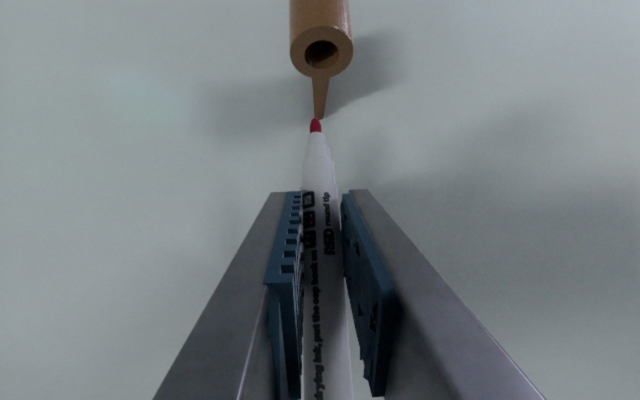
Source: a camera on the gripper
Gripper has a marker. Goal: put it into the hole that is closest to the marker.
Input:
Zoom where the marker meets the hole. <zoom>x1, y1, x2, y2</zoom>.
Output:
<zoom>180, 10, 430, 260</zoom>
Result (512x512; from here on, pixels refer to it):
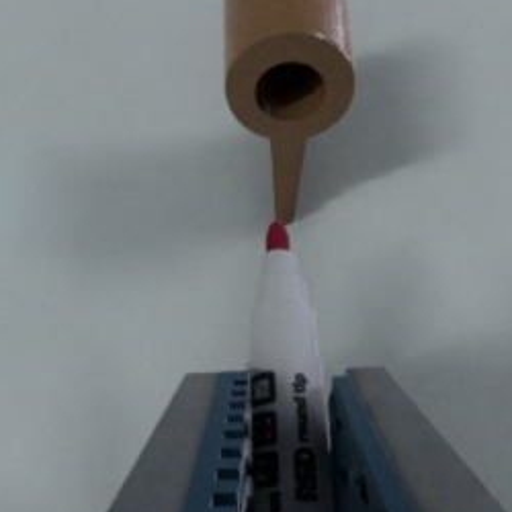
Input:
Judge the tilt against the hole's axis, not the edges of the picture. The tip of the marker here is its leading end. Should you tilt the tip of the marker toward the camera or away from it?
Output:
toward
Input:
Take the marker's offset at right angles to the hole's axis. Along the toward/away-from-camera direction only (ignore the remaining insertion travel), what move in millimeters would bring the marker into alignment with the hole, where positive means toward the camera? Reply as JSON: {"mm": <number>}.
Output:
{"mm": 2.9}
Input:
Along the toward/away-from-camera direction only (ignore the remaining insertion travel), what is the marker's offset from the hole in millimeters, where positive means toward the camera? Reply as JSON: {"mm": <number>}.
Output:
{"mm": -2.9}
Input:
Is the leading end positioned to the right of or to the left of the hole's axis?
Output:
Left
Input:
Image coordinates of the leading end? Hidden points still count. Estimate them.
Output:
[276, 221]
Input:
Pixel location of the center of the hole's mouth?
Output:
[290, 93]
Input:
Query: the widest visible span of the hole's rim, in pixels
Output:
71 px
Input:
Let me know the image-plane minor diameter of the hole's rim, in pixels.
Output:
59 px
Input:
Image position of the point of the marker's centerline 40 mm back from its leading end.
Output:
[287, 447]
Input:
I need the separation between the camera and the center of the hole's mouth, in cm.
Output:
10.6 cm
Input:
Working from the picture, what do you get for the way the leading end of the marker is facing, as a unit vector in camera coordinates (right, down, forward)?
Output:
[-0.05, -0.95, 0.30]
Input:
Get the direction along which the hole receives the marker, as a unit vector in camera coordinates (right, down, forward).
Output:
[-0.04, -0.97, 0.25]
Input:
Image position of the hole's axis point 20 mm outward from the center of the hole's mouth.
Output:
[295, 188]
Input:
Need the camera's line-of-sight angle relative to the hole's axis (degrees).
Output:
45 degrees
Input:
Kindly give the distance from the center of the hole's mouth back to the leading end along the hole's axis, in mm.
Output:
24.4 mm
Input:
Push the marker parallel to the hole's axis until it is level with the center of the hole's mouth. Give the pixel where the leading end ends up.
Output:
[271, 107]
